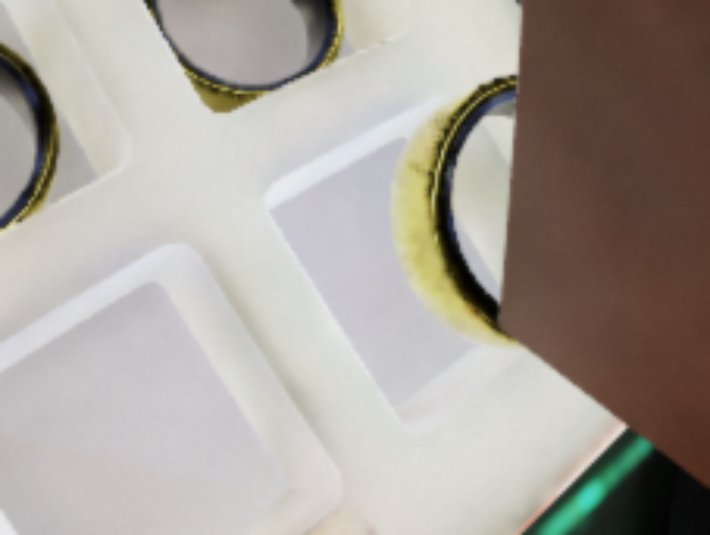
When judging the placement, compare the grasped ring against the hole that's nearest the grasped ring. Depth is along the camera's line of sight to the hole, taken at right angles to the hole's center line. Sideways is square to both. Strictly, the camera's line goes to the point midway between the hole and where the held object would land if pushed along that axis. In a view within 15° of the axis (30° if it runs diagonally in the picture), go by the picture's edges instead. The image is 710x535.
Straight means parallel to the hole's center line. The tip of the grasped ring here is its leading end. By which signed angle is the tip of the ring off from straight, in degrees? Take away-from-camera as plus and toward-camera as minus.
+3.4°
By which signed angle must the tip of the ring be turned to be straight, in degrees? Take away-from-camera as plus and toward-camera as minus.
-3.4°
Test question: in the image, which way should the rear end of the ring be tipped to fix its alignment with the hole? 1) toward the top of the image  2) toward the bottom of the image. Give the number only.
1
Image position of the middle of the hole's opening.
(437, 250)
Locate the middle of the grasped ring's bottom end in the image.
(503, 219)
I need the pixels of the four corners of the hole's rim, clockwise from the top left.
(258, 195), (458, 87), (584, 296), (413, 439)
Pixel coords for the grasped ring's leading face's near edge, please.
(397, 268)
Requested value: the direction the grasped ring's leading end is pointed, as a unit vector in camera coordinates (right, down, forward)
[-0.50, 0.07, 0.86]
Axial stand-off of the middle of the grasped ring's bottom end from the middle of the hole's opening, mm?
11.7 mm
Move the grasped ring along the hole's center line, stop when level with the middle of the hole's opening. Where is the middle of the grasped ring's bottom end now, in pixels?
(438, 250)
